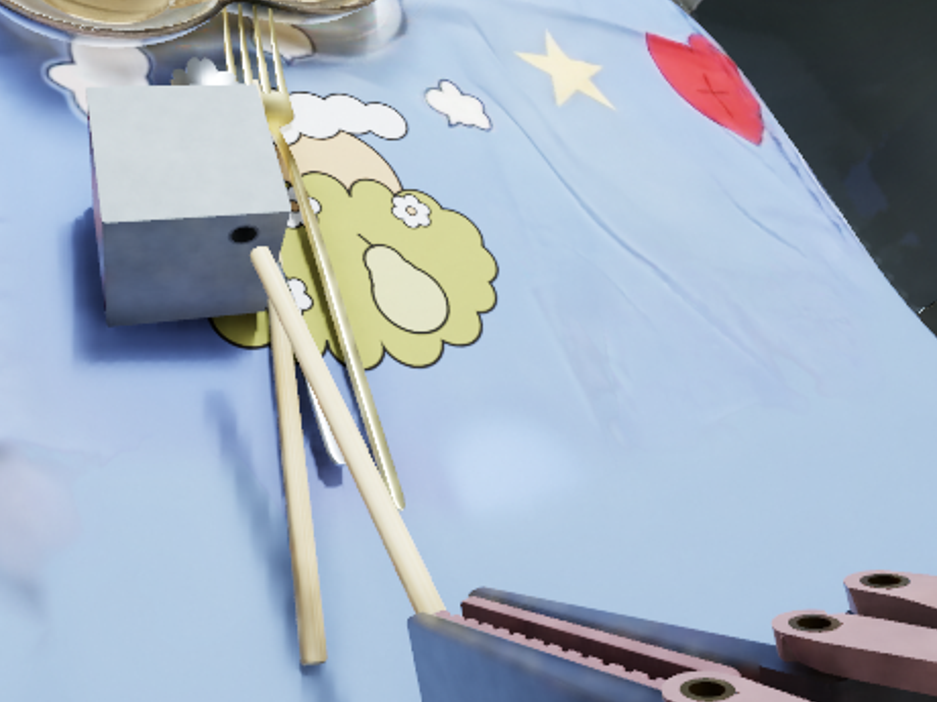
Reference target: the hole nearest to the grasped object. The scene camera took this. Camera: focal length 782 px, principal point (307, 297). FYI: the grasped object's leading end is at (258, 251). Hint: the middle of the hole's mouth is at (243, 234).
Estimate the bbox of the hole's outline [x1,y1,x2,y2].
[230, 226, 256, 242]
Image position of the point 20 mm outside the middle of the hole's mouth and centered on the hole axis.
(257, 295)
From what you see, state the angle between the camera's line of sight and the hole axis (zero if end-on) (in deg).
54
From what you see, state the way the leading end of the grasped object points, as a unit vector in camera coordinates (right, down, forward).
[-0.39, -0.78, 0.48]
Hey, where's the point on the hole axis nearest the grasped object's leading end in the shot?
(250, 264)
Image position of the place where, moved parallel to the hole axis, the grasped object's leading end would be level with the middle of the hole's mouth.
(251, 220)
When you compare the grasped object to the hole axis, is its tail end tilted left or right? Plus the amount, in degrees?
10° right
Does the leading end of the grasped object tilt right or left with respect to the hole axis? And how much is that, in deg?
10° left
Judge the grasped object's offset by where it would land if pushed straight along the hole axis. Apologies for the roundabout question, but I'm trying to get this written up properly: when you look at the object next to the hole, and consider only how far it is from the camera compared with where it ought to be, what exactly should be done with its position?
Move it farther from the camera
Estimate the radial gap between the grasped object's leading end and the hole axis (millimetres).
6.2
